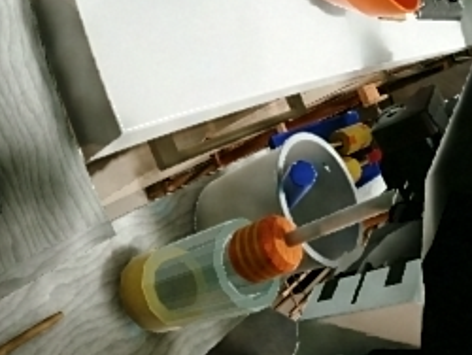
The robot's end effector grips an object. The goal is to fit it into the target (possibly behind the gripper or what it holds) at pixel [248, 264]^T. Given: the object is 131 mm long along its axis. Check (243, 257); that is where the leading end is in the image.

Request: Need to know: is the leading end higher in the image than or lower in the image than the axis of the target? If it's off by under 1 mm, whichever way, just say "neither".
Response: higher
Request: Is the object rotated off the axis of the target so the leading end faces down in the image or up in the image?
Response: down
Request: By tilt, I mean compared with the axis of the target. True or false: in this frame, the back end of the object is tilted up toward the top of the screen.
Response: True
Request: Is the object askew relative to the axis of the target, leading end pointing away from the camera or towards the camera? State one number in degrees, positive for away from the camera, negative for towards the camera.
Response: -7
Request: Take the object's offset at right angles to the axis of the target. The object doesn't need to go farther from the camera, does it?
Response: Yes, it does.
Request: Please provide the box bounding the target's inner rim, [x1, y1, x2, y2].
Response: [223, 229, 272, 298]
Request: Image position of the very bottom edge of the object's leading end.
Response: (252, 281)
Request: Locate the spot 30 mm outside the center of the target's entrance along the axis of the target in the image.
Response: (294, 250)
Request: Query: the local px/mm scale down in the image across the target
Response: 2.0
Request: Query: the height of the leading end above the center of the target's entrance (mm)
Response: 11.9 mm
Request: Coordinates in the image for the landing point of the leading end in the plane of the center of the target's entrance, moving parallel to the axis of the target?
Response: (226, 263)
